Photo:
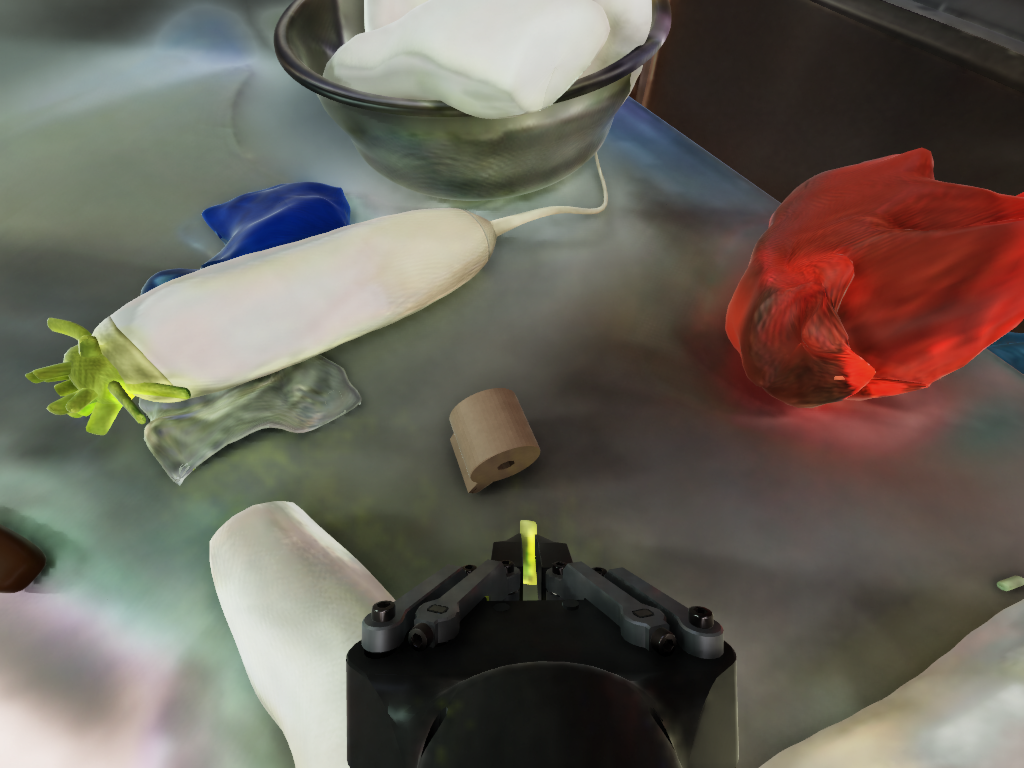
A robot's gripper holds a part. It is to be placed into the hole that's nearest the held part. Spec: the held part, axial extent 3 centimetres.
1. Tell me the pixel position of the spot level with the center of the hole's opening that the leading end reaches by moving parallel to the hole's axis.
(505, 463)
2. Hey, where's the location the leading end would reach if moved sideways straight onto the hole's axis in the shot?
(528, 521)
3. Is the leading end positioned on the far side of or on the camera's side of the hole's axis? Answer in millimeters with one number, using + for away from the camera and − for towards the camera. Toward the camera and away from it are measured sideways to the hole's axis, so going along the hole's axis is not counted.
-3.0
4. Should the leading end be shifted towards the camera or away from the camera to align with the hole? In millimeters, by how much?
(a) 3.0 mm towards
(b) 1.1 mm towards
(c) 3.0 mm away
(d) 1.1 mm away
c
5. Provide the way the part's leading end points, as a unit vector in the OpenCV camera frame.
[0.01, -0.87, 0.49]
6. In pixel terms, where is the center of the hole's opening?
(505, 465)
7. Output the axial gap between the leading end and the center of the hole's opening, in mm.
32.2 mm
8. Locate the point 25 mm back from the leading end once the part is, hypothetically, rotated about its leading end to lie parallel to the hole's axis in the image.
(547, 569)
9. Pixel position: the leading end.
(527, 520)
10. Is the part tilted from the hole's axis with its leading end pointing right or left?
Right
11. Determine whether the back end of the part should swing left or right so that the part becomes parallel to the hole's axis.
Right
